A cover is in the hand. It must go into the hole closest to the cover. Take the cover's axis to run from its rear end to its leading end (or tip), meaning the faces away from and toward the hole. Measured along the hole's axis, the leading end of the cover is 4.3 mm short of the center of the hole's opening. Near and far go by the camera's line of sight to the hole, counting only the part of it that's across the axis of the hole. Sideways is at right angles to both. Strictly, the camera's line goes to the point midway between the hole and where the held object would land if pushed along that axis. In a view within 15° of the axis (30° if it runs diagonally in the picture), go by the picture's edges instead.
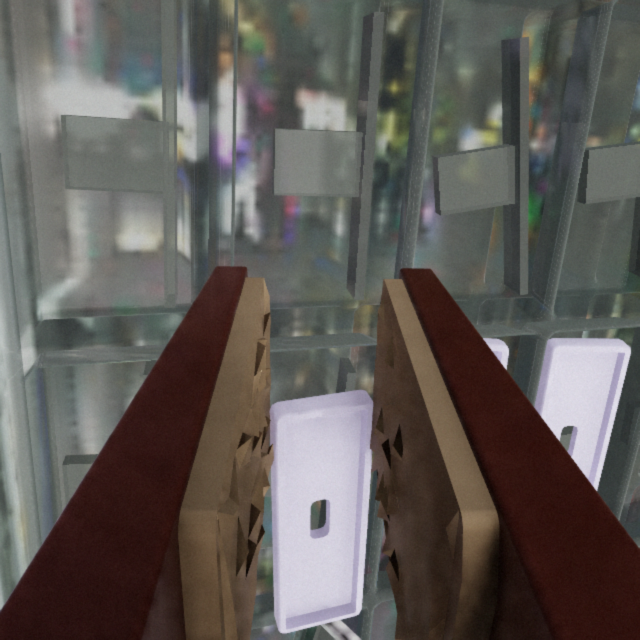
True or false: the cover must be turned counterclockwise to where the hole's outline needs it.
False
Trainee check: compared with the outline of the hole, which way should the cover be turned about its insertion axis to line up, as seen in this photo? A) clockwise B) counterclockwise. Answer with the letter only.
A
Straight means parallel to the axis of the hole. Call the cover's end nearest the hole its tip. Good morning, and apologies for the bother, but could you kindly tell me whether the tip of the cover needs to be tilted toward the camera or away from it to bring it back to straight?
Away
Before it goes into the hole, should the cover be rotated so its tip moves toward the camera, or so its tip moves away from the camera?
It should be rotated so its tip moves away from the camera.
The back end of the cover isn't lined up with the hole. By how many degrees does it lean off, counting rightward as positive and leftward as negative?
-3.7°
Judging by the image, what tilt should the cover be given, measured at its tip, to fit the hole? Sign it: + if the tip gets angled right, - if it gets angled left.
-3.7°
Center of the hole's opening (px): [307, 490]
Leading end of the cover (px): [316, 510]
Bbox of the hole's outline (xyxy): [228, 344, 393, 624]
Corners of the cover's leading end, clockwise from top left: [268, 400], [367, 386], [354, 597], [273, 616]
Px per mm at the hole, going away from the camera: 5.9
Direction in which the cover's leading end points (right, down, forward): [-0.28, -0.43, 0.86]
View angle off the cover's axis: 45.9°
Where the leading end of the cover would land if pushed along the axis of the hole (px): [306, 491]
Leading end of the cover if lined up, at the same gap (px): [317, 509]
